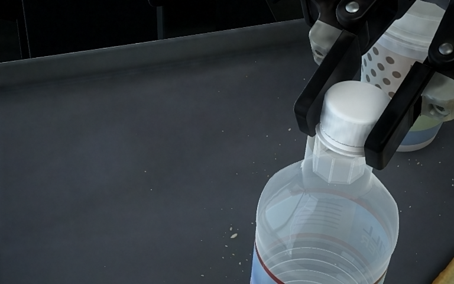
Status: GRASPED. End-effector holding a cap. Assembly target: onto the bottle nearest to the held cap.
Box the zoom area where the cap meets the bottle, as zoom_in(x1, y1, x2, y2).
zoom_in(280, 80, 420, 220)
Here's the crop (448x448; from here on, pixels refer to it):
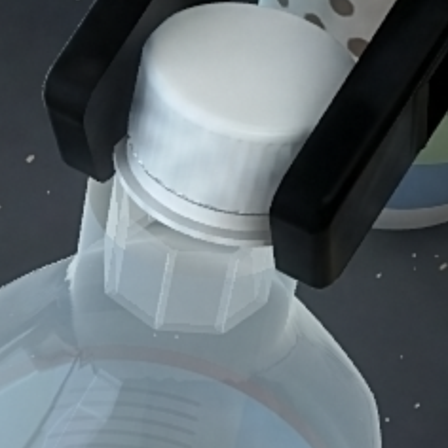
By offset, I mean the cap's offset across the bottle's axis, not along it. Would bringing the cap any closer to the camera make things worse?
Yes
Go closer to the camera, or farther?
Farther.
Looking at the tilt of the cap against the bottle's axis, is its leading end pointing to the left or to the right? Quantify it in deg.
1 deg left
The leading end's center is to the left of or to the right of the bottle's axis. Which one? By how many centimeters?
0.3 cm right
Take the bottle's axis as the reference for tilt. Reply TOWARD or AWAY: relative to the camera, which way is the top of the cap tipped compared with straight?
AWAY
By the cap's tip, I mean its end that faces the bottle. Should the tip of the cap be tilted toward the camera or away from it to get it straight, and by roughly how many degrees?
Away from the camera, 5°
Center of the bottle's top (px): [198, 200]
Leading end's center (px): [227, 172]
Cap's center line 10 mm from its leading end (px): [243, 107]
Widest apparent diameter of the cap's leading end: 234 px
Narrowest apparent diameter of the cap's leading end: 143 px
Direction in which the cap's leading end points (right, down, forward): [-0.08, 0.76, 0.65]
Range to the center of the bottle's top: 30.9 cm
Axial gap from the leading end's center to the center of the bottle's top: 0.8 cm
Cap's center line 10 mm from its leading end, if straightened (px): [240, 112]
